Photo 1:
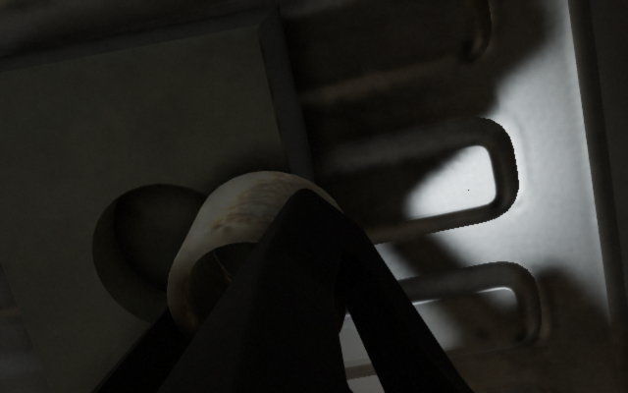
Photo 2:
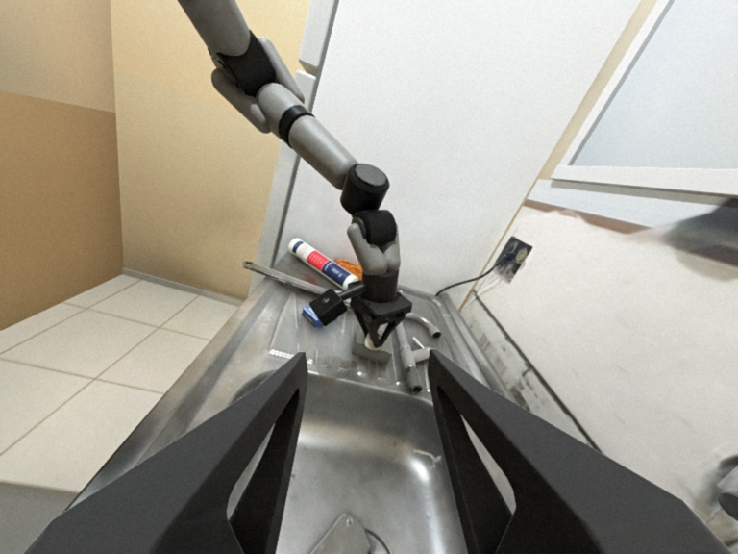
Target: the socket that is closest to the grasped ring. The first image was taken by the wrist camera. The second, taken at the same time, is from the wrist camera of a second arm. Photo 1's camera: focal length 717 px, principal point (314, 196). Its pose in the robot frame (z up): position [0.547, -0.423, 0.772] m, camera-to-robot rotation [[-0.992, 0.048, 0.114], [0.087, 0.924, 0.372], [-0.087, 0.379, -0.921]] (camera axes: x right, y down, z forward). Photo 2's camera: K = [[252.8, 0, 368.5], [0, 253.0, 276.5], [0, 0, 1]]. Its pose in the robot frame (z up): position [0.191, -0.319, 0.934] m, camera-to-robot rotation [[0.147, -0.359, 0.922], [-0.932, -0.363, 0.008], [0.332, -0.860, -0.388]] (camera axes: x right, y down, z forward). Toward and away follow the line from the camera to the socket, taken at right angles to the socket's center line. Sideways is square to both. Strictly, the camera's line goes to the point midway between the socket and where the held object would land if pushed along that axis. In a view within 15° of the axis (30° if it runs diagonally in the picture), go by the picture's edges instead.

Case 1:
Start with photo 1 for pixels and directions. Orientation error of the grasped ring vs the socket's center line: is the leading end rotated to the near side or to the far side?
Near side
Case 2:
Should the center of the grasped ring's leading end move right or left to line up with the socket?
Left
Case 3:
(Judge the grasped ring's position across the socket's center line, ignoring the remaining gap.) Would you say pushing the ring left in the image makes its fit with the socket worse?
No
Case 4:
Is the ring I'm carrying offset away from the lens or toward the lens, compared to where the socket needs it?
It's offset toward the lens.
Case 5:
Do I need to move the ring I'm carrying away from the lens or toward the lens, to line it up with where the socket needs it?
I need to move it away from the lens.
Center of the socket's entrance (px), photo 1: (171, 259)
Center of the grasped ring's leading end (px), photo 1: (274, 239)
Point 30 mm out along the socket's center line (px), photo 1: (119, 348)
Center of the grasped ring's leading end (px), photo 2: (372, 345)
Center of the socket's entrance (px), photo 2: (371, 338)
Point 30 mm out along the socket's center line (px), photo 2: (377, 325)
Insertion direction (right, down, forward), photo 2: [-0.33, 0.86, 0.39]
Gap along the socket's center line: 1 mm
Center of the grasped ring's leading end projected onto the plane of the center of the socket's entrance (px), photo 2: (372, 345)
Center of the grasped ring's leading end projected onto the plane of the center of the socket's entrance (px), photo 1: (275, 236)
